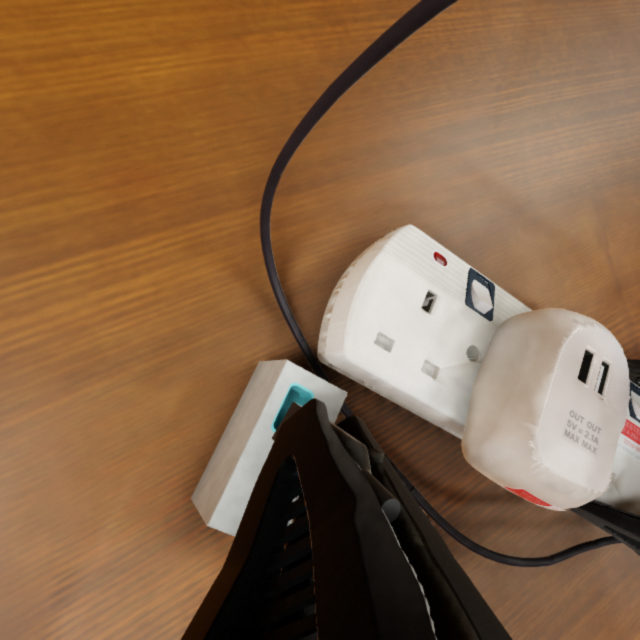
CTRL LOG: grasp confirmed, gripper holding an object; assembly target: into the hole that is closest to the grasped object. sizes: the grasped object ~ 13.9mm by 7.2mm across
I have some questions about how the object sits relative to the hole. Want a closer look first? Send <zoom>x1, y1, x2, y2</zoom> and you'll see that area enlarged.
<zoom>220, 360, 340, 480</zoom>
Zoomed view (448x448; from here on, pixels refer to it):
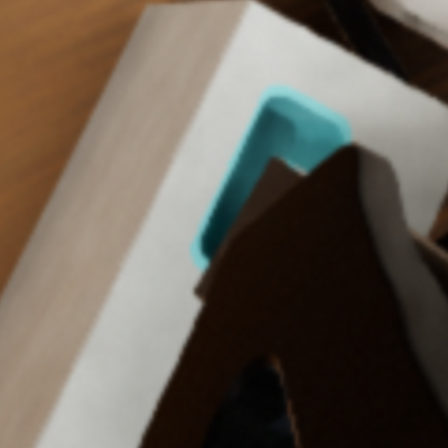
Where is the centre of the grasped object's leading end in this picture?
(255, 234)
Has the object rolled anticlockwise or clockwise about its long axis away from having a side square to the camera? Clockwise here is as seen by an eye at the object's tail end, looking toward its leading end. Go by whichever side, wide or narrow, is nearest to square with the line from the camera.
Anticlockwise
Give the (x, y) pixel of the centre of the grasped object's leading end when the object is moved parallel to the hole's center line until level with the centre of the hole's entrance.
(207, 220)
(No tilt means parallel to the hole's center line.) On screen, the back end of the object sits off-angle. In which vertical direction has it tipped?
Down
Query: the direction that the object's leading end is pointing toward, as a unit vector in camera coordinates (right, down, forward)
[-0.43, -0.11, 0.90]
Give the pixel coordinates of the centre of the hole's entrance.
(273, 190)
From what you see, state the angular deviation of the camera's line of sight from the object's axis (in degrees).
29°
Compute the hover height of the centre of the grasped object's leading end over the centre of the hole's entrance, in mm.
11.5 mm
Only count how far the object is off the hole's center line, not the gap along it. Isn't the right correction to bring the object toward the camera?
No
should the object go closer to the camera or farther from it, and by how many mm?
farther from the camera, 4.9 mm
